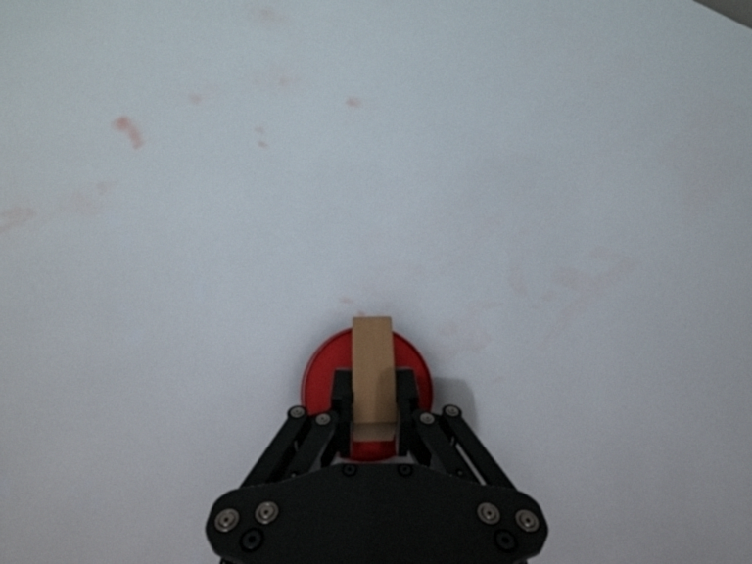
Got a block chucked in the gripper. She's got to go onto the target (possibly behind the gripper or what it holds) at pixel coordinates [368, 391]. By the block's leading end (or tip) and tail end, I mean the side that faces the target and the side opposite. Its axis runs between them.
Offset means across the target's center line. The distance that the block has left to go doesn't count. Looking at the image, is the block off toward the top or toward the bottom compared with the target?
It's off toward the top of the image.
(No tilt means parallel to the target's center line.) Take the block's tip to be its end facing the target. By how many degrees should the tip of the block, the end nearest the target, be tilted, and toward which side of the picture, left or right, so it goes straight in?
5° to the left
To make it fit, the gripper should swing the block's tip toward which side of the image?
Left
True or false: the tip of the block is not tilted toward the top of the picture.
True
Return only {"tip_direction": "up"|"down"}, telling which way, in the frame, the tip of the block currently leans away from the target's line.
{"tip_direction": "down"}
